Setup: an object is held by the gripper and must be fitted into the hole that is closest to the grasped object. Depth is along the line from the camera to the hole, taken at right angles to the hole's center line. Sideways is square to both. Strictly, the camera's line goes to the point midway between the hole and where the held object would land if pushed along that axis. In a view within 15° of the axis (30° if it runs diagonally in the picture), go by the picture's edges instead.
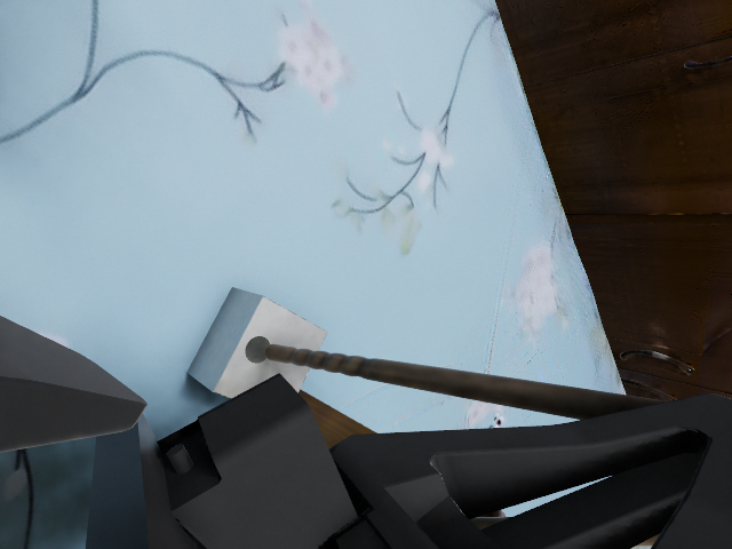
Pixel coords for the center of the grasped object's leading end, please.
x=271, y=352
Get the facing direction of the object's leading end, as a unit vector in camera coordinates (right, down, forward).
[-0.66, 0.03, 0.75]
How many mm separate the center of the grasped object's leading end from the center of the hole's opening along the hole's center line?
1.5 mm
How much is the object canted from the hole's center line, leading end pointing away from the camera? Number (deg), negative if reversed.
-1.1
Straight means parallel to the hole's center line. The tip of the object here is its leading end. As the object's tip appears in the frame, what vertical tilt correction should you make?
Tip tilted up
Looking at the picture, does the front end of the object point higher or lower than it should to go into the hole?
lower
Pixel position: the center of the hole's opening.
x=258, y=349
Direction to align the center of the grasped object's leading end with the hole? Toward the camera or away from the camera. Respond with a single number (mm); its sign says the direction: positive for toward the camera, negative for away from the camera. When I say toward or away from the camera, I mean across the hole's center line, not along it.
5.9
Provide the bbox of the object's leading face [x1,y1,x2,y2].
[264, 343, 279, 360]
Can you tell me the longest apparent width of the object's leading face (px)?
18
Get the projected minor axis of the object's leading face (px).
15
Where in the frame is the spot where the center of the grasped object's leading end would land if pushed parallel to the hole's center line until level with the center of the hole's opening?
x=270, y=351
